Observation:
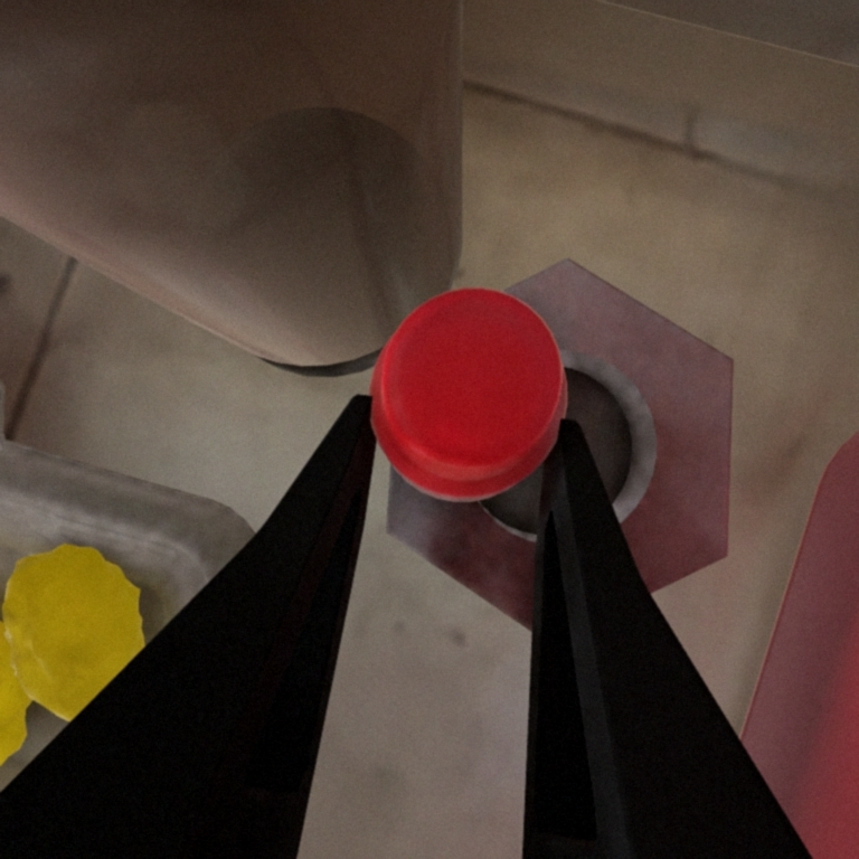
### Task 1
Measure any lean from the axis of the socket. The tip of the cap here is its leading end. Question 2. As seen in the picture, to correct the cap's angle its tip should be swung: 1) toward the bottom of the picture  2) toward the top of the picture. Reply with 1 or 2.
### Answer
2
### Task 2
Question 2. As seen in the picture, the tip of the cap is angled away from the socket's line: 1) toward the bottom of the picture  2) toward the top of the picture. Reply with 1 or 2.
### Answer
1
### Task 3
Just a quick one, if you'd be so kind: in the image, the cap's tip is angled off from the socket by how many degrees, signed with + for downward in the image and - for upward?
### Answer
+6°
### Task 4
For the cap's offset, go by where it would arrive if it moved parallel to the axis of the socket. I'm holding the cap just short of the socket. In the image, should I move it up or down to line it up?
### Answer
down
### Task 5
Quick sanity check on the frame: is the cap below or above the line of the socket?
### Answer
Above
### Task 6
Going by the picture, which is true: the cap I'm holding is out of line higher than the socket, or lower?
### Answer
higher
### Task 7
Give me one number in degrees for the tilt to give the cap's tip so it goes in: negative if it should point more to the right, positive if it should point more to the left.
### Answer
-2°
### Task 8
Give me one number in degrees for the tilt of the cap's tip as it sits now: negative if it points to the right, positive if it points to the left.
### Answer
+2°
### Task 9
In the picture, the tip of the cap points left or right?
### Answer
left
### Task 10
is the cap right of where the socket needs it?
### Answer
no
